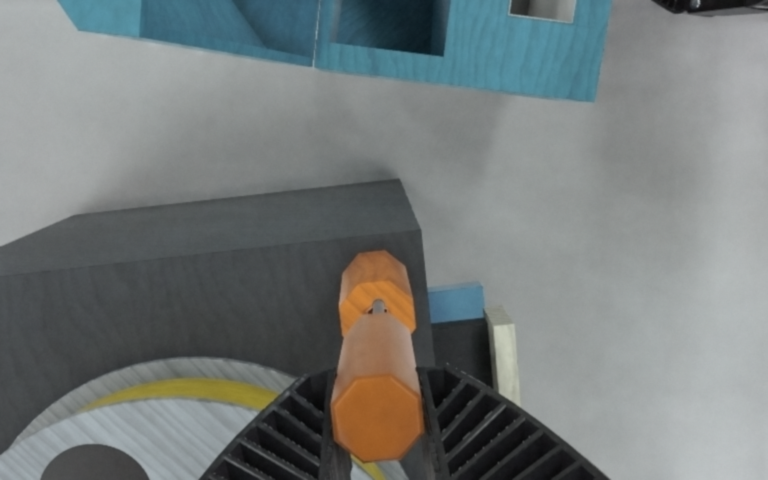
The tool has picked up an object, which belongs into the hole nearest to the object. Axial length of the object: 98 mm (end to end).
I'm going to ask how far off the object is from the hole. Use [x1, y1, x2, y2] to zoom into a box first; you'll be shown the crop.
[310, 230, 470, 390]
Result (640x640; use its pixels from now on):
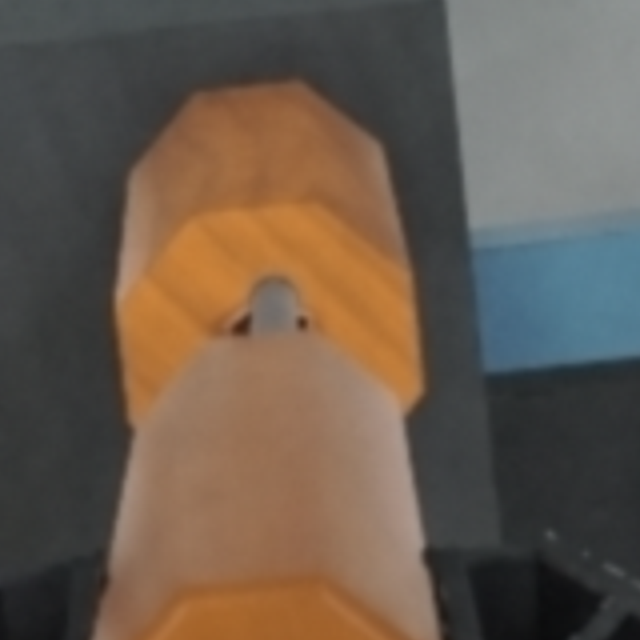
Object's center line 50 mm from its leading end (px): [272, 466]

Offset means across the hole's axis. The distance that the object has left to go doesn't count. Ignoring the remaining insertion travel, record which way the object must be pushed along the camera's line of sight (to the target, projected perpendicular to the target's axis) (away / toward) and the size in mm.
Away, 8.1 mm

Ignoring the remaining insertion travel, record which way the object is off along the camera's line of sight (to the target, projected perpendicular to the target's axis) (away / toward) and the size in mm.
Toward, 8.1 mm
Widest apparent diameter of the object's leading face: 51 px
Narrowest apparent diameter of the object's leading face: 50 px

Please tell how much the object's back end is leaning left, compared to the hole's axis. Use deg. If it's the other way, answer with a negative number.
+0.9

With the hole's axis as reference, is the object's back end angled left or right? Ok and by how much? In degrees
Left, 0.9°
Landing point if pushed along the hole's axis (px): [270, 243]
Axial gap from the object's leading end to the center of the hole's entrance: 1.46 cm
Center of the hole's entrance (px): [270, 349]

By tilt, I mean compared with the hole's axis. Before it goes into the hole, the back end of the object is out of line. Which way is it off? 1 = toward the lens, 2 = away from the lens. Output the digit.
1
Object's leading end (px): [274, 295]
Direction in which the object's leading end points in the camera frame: [0.00, -0.10, 0.99]
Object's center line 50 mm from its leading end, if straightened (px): [292, 543]
